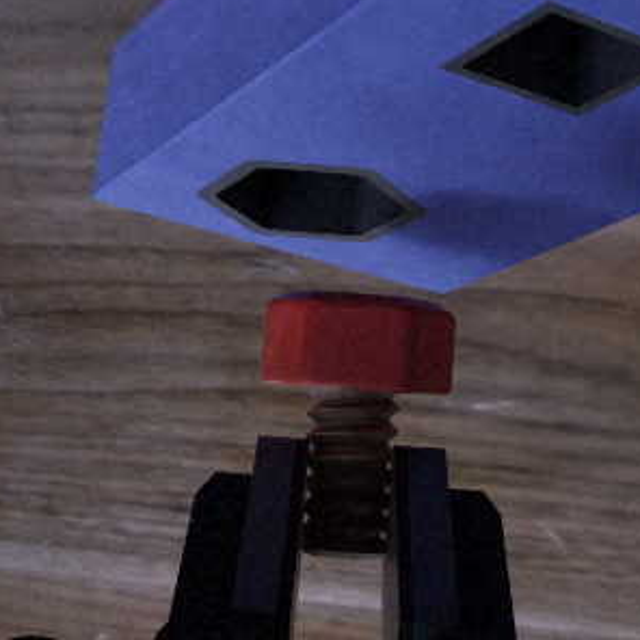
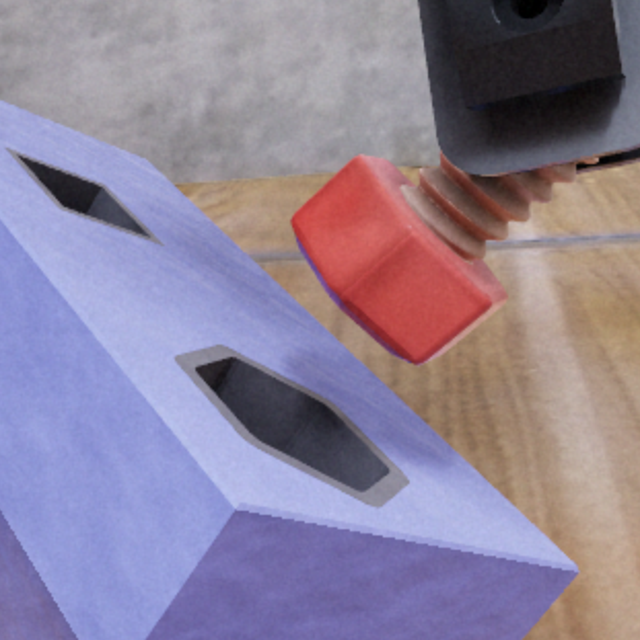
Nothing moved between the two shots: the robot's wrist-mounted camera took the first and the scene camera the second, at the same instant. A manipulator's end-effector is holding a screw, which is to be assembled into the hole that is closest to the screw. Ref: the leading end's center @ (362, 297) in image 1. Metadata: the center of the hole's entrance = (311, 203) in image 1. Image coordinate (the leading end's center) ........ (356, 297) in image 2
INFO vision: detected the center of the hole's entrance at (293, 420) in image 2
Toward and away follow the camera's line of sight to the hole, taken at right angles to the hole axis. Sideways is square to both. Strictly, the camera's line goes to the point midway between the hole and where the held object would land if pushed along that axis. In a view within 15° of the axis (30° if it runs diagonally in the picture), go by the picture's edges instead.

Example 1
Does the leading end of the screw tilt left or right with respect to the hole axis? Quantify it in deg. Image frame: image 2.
Left, 14°
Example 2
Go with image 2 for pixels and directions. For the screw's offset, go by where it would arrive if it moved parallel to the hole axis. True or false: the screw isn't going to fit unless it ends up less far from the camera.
True
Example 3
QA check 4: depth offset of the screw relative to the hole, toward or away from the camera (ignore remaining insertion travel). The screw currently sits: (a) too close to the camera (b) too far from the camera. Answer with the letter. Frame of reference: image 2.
b
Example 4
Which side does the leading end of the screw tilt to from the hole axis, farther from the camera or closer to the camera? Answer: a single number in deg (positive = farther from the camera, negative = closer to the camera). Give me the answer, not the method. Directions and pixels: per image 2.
+2
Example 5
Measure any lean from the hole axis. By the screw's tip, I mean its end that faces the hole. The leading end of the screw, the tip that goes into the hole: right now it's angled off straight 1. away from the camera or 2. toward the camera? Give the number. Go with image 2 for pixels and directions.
1
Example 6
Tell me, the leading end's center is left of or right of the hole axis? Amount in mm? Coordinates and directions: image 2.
Left, 2.1 mm
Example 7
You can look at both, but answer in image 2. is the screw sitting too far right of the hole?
no
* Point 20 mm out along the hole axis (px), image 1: (298, 342)
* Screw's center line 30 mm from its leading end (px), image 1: (344, 527)
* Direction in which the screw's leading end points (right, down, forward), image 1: [0.08, -0.99, 0.14]
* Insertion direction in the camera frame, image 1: [0.07, -0.92, 0.38]
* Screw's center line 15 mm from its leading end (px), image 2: (457, 208)
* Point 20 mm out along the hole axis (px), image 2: (394, 274)
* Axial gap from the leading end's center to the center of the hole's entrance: 14.1 mm
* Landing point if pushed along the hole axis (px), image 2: (290, 393)
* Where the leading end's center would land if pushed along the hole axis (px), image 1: (370, 198)
